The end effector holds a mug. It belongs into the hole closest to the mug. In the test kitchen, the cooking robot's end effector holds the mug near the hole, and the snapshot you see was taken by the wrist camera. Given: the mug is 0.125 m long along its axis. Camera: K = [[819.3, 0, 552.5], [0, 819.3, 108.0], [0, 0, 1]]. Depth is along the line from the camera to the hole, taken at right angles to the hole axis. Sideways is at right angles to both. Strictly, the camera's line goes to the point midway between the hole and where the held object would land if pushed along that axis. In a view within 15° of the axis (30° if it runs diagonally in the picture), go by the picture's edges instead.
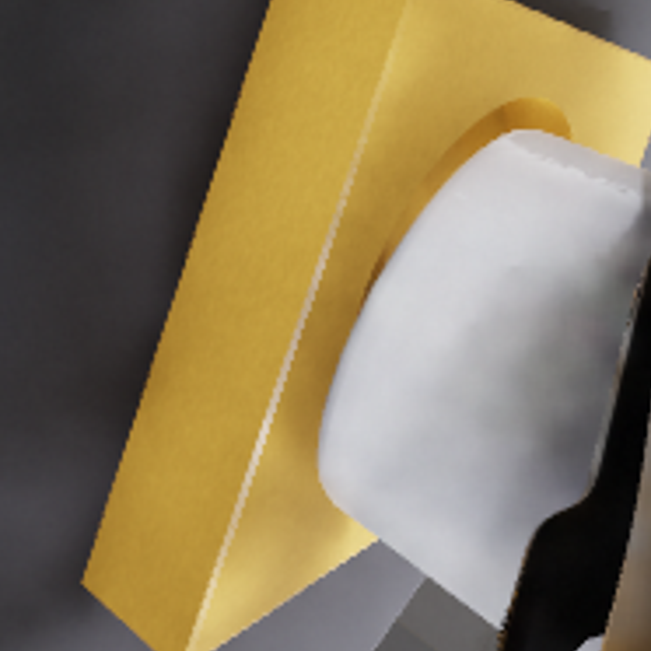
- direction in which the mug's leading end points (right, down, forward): [-0.88, -0.38, 0.29]
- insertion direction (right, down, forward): [-0.85, -0.33, 0.41]
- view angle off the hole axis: 66 degrees
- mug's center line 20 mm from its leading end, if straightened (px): [541, 356]
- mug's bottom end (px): [446, 304]
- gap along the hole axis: 0.6 cm
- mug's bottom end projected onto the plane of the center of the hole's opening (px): [418, 289]
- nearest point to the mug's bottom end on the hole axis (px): [504, 280]
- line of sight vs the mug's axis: 72 degrees
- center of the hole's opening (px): [479, 267]

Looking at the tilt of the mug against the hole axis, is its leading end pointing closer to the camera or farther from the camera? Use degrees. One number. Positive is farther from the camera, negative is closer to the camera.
-7

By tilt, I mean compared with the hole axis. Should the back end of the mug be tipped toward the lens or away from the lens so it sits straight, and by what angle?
Toward the lens, 7°

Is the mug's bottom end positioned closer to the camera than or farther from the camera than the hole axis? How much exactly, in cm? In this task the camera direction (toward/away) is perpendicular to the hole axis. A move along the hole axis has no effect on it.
1.9 cm closer
